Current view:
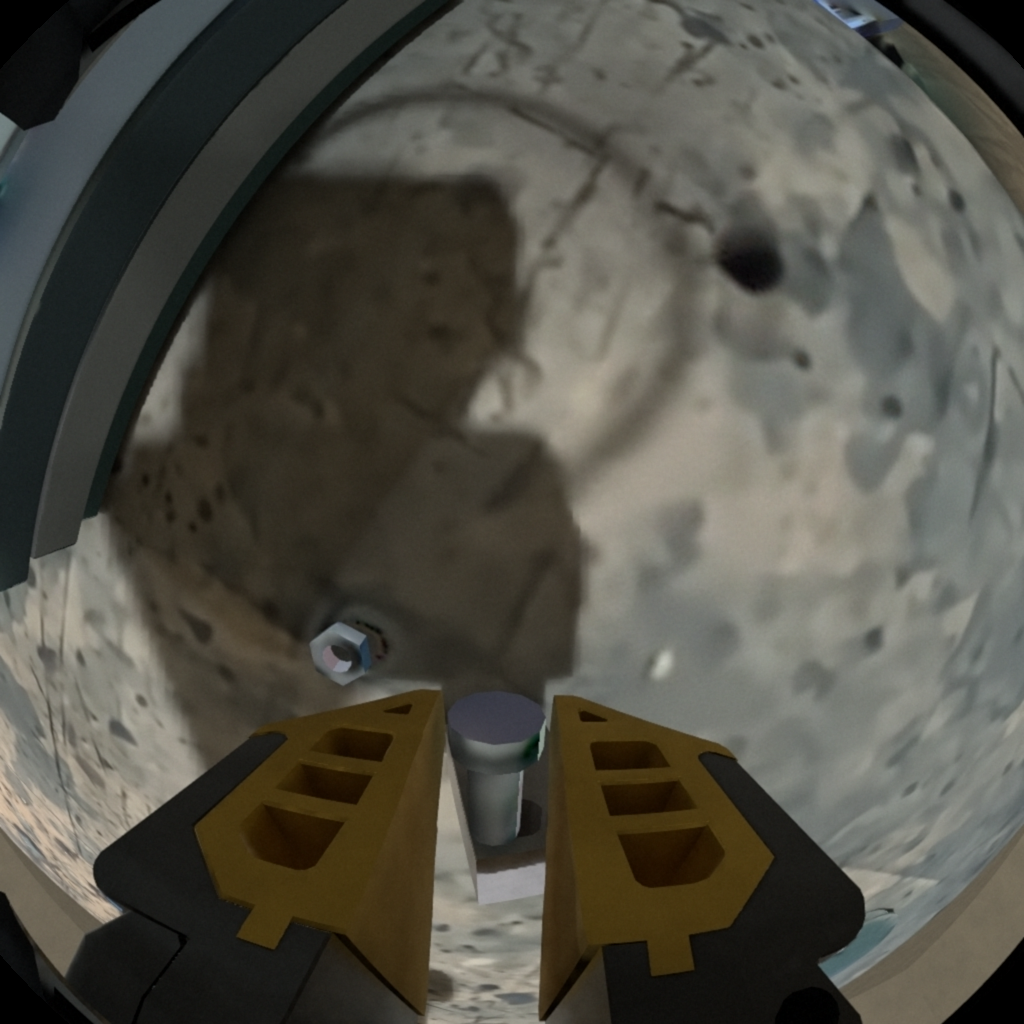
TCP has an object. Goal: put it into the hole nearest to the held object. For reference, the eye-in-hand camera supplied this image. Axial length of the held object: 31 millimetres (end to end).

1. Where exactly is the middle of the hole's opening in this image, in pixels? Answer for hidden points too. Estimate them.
(518, 817)
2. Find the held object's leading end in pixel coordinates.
(493, 827)
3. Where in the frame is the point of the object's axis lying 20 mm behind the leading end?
(495, 760)
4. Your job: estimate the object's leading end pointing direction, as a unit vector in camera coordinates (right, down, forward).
[-0.04, 0.99, 0.16]
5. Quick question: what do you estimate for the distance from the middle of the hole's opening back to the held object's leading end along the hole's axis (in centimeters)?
0.21 cm
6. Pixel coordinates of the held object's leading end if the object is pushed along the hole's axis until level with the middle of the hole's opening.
(493, 833)
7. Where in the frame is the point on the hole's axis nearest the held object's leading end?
(518, 811)
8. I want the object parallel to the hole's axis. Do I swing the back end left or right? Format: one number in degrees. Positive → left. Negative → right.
1
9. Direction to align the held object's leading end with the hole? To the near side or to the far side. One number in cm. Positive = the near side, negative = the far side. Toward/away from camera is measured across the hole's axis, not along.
-0.52
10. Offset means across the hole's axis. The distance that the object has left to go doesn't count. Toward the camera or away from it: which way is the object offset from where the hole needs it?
Toward
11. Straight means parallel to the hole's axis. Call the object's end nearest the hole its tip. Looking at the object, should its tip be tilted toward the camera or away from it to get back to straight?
away
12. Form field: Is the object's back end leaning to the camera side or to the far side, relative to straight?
The back end leans 2° to the far side.
